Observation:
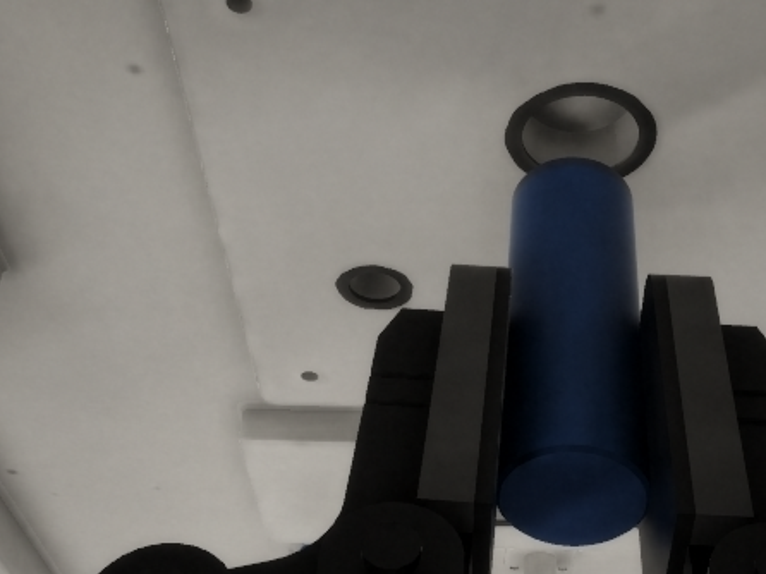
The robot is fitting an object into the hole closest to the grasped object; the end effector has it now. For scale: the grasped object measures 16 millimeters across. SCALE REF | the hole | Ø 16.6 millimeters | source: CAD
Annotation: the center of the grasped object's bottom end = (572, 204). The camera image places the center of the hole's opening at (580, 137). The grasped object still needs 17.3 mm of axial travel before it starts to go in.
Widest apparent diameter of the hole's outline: 117 px
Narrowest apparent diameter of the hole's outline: 80 px
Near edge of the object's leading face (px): (570, 154)
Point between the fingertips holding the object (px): (573, 374)
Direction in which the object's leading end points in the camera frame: [0.06, -0.67, 0.74]
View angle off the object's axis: 37°
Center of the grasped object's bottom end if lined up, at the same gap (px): (583, 231)
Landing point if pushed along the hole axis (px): (569, 109)
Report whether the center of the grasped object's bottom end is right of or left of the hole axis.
Left
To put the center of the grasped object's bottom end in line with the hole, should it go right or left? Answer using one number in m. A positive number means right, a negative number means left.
0.0014
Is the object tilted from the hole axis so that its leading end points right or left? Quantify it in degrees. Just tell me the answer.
1° right
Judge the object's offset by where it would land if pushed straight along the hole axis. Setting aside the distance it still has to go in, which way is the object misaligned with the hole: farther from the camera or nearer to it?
Nearer
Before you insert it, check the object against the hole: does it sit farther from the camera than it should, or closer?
Closer
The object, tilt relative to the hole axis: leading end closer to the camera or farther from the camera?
Farther
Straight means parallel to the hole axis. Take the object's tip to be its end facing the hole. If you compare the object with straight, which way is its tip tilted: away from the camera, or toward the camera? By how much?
Away from the camera, 13 degrees
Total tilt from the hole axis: 13°
